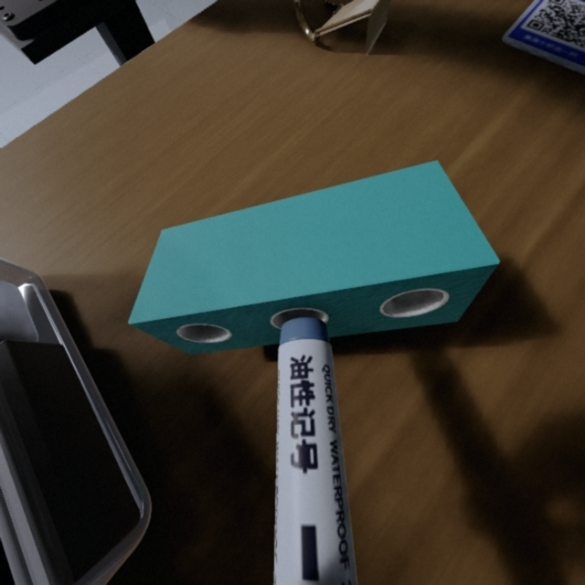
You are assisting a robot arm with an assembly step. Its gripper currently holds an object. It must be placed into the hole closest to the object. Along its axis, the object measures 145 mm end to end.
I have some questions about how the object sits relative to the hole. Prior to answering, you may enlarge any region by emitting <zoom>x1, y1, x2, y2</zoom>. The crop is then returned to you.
<zoom>150, 260, 470, 580</zoom>
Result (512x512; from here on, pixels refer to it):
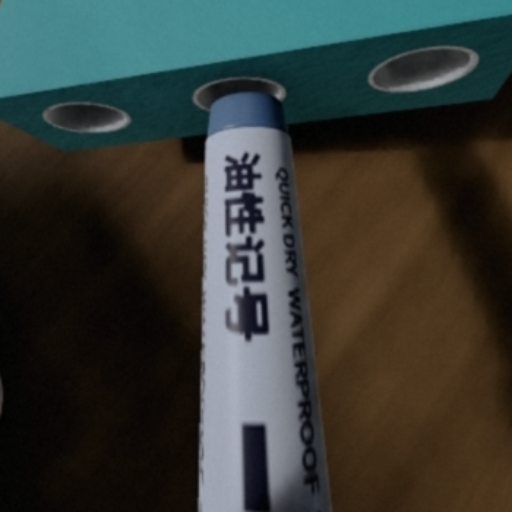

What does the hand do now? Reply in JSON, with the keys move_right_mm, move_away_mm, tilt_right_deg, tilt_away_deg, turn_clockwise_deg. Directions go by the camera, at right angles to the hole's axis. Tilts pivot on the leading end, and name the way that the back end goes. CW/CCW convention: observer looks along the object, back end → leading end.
{"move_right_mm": -1.5, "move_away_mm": 3.7, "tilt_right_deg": 0, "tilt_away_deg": 1, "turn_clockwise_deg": 0}

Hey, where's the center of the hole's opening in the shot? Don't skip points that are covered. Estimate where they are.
[239, 97]

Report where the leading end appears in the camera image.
[246, 105]

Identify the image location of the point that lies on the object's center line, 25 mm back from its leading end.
[252, 232]

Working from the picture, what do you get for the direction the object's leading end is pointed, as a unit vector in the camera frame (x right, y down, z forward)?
[-0.02, -0.84, 0.54]

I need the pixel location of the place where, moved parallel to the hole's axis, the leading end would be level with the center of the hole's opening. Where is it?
[245, 89]

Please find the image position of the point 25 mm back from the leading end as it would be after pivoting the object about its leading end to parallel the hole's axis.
[253, 232]
